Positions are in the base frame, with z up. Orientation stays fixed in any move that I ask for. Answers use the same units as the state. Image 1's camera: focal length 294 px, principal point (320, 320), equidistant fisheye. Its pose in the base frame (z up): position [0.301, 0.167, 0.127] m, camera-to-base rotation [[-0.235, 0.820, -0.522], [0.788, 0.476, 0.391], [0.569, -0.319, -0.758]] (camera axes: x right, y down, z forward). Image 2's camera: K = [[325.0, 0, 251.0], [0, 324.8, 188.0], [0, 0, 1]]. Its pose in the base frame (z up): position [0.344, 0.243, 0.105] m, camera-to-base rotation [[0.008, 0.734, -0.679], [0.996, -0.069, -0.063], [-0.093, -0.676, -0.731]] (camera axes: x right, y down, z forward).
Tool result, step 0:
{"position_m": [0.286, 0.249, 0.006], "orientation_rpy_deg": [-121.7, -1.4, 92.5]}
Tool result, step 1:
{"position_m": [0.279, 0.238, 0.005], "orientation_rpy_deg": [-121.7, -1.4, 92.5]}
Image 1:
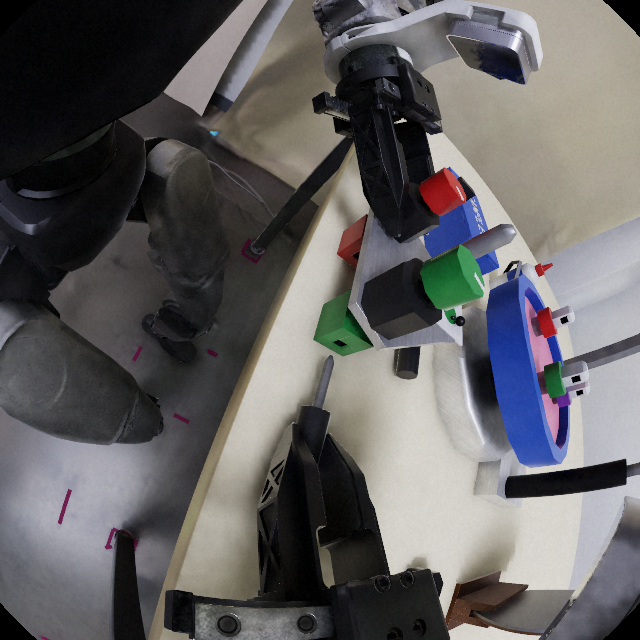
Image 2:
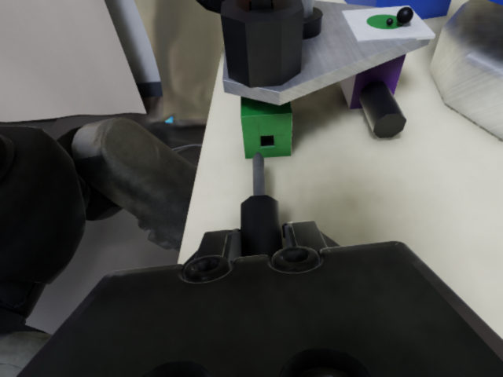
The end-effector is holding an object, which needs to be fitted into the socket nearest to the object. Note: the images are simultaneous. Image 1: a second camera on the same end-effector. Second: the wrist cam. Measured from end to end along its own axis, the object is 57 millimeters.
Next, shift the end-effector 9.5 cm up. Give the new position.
[0.279, 0.238, 0.100]
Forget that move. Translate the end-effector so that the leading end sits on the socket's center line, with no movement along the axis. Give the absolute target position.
[0.279, 0.242, 0.003]
